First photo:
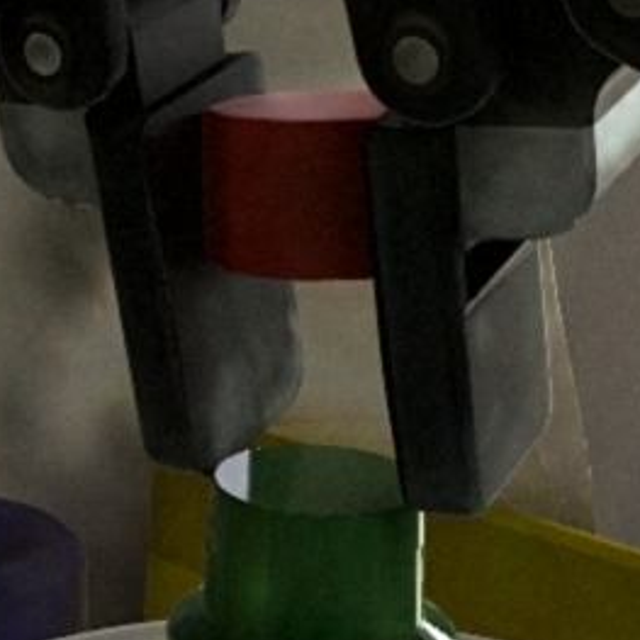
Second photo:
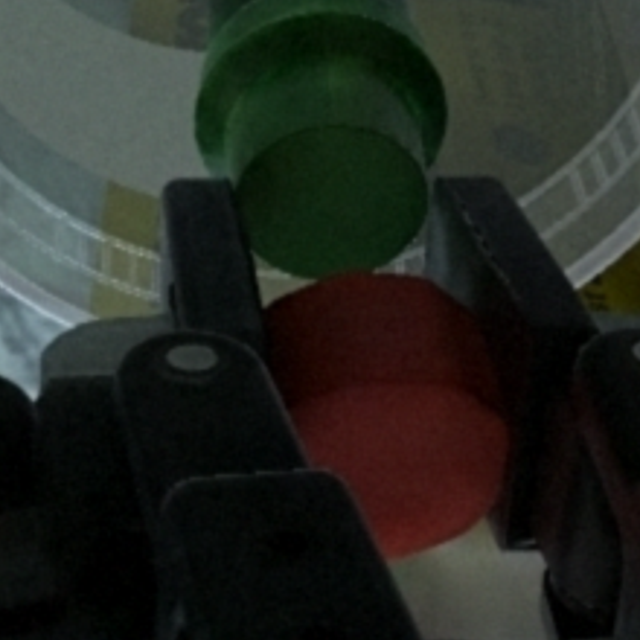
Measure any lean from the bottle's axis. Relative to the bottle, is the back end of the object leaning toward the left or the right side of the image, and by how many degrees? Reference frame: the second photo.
Toward the right side, 5 degrees
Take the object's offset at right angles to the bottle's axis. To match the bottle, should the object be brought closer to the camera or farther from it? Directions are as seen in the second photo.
Closer
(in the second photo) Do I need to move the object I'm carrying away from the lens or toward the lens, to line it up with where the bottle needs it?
I need to move it toward the lens.
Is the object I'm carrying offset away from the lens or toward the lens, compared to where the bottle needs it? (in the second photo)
It's offset away from the lens.
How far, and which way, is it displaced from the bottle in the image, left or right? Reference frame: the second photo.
0.8 mm right
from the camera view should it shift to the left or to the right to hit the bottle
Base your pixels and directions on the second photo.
to the left
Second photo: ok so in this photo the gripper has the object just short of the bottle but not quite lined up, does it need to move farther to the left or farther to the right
farther to the left
